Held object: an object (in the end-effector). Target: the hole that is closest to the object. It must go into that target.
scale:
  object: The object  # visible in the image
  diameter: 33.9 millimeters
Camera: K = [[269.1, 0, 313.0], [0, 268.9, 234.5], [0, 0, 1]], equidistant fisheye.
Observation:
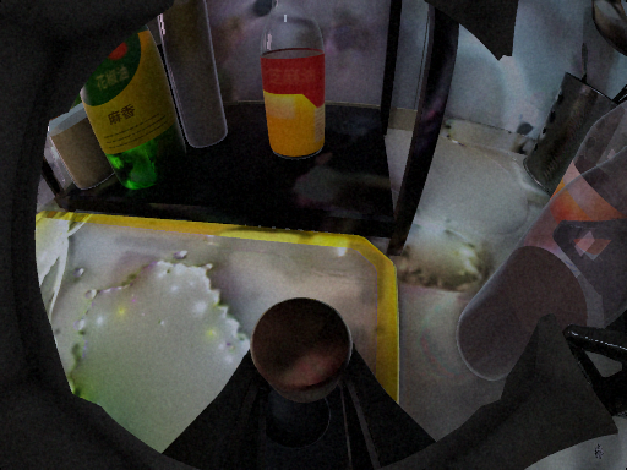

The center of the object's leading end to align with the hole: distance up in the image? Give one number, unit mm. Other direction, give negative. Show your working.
Leading end at (304, 366), hole at (291, 413)
Gap along the axis ≈ 7.4 mm
Pushed straight in, it lands at (304, 370)
Its miss has a component of 44.2 px up in the image
Scale that way ≈ 2.02 px/mm
Offset = 44.2 / 2.02 = 21.9 mm
Answer: -21.9
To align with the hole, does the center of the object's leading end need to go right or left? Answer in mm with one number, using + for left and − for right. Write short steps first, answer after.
Leading end at (304, 366), hole at (291, 413)
Gap along the axis ≈ 7.4 mm
Pushed straight in, it lands at (304, 370)
Its miss has a component of 12.1 px right
Scale that way ≈ 2.16 px/mm
Offset = 12.1 / 2.16 = 5.6 mm
Answer: 5.6
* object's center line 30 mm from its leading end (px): (301, 348)
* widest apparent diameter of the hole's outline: 76 px
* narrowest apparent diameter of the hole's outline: 70 px
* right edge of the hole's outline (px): (330, 414)
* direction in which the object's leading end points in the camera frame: [0.00, 0.66, 0.75]
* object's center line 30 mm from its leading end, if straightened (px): (300, 348)
